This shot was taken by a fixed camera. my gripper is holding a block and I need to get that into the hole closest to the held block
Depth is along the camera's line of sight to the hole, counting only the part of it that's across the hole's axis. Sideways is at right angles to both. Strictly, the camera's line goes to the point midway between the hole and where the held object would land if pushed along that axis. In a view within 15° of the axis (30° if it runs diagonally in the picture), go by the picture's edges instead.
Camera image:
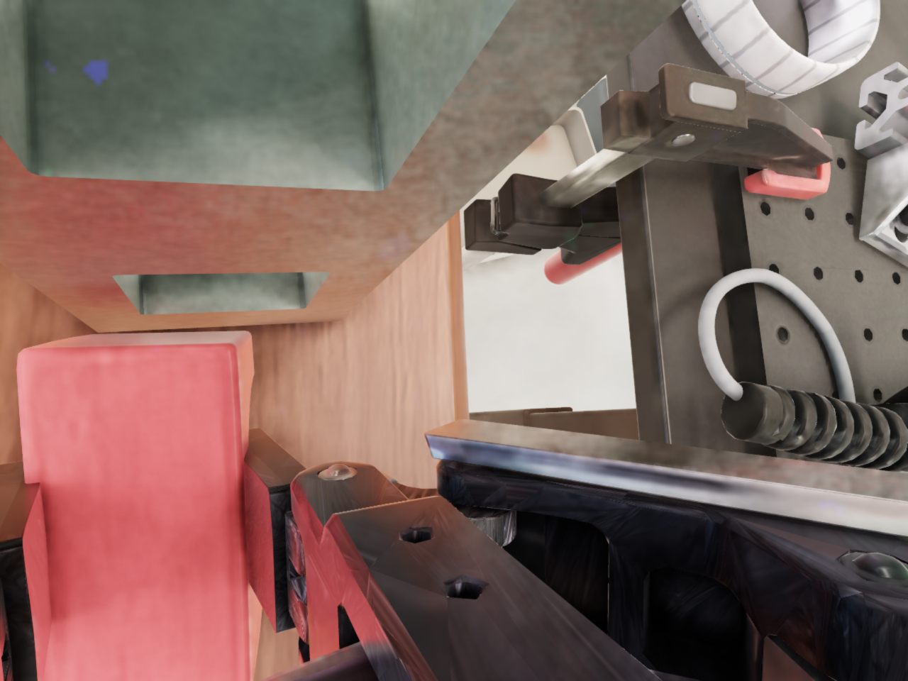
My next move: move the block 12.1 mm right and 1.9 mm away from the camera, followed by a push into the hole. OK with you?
No. Swing the block's back end 12.6 degrees towards the camera, pivoting on its leading end. Turn it 7.9 degrees clockwise, as seen from its back end. Then make that move, and slide it straight in.
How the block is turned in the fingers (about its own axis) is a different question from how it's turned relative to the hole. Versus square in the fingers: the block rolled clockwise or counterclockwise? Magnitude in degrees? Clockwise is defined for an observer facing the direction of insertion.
17.3 degrees counterclockwise
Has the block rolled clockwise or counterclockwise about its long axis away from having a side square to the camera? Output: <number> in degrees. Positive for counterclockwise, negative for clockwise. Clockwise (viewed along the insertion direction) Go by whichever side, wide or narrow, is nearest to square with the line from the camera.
13.5
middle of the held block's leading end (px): (154, 336)
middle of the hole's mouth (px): (228, 295)
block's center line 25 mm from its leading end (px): (162, 479)
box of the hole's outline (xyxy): [109, 271, 331, 314]
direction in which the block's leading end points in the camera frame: [-0.01, -1.00, -0.09]
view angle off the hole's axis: 77.6 degrees
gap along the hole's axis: 7.4 mm
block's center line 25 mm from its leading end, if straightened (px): (162, 485)
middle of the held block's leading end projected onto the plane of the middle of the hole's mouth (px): (152, 294)
